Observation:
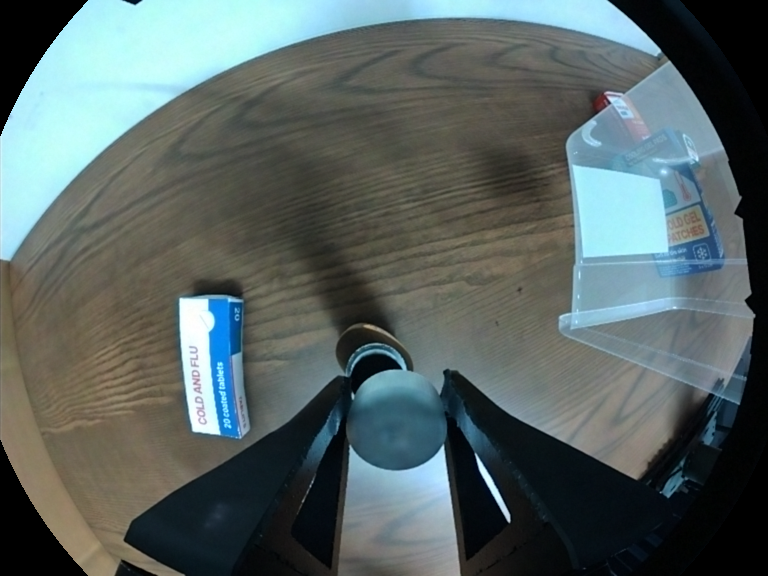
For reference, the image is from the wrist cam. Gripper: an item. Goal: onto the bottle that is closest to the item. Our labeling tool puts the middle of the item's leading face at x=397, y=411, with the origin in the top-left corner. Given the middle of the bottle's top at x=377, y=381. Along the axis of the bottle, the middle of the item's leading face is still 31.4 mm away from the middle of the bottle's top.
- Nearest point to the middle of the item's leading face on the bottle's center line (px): x=380, y=404
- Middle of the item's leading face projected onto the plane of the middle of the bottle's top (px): x=389, y=386
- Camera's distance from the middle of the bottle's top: 12.8 cm
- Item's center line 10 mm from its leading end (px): x=396, y=425

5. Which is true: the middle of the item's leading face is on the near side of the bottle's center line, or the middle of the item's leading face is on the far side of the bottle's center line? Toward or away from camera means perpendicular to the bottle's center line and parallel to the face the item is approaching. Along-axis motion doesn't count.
Far side

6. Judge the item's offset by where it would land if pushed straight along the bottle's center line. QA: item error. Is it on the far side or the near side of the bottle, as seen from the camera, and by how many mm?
Far side, 3 mm
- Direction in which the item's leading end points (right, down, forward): [0.05, -0.03, 1.00]
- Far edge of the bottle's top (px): x=383, y=407

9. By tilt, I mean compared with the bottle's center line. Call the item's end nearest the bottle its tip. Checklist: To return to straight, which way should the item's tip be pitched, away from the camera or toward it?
The tip should be pitched 5° away from the camera.

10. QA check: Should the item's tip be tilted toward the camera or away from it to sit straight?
The tip should be tilted 5° away from the camera.
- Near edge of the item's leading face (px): x=388, y=370
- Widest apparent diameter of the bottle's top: 57 px
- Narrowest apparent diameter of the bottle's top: 53 px
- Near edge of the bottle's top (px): x=371, y=354
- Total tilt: 9°
